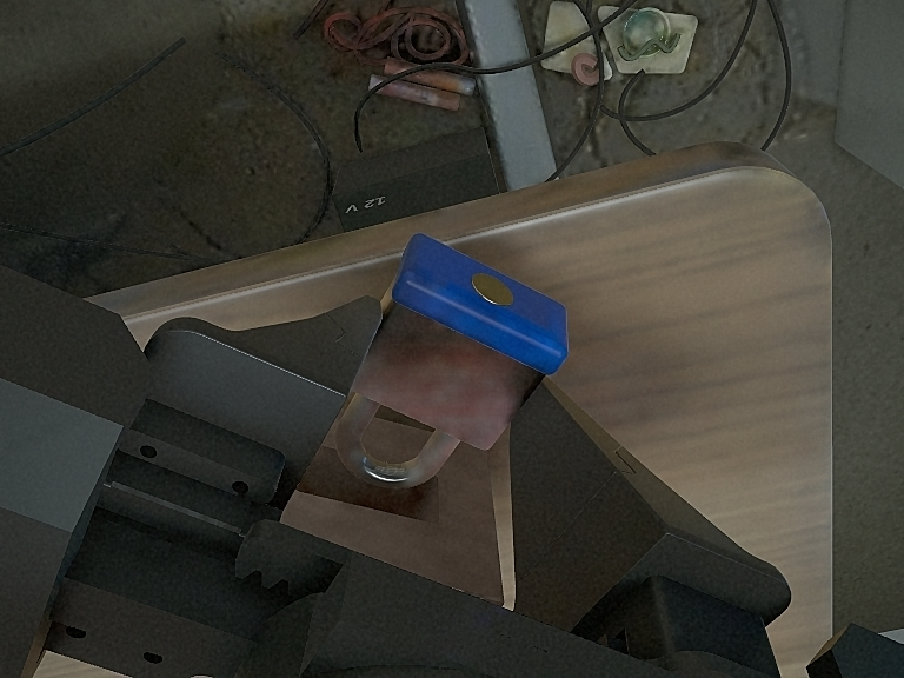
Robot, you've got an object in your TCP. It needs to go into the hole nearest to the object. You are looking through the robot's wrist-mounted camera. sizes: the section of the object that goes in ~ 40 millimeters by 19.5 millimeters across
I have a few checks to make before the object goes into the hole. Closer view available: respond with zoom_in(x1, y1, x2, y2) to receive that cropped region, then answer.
zoom_in(130, 178, 630, 678)
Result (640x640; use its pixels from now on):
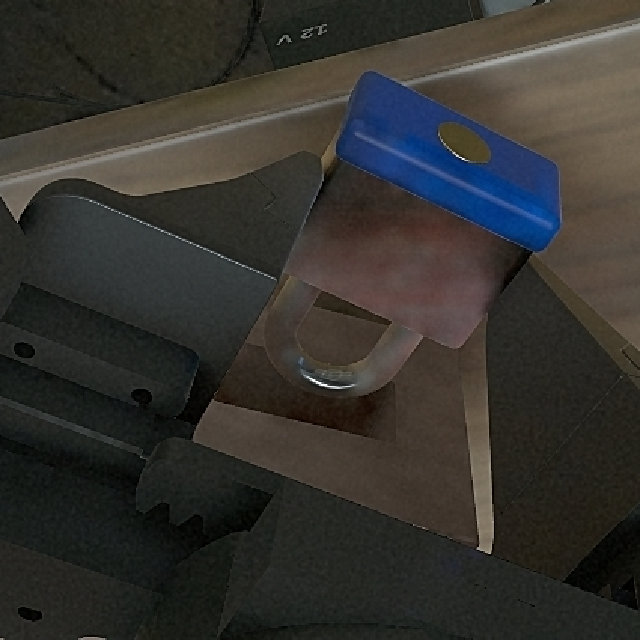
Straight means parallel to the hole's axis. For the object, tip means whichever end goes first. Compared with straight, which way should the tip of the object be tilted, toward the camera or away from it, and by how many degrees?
Toward the camera, 5.2°
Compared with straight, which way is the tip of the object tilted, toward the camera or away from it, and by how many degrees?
Away from the camera, 5.2°
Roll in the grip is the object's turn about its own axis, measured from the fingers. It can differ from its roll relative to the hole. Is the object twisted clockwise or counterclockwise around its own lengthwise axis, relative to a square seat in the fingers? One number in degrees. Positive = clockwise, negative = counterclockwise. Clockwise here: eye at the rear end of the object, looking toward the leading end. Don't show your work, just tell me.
2.0
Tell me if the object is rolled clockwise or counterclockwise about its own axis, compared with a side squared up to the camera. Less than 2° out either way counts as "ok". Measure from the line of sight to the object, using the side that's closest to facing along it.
Counterclockwise
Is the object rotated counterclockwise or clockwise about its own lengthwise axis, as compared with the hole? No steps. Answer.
Clockwise
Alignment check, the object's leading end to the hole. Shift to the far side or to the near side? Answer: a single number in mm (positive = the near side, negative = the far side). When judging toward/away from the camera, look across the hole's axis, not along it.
-5
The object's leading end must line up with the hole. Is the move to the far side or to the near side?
Far side
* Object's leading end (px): [305, 385]
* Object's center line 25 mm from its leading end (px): [354, 309]
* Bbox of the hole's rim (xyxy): [207, 336, 396, 444]
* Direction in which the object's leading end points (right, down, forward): [-0.46, 0.71, 0.54]
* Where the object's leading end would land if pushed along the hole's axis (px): [298, 402]
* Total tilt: 10.3°
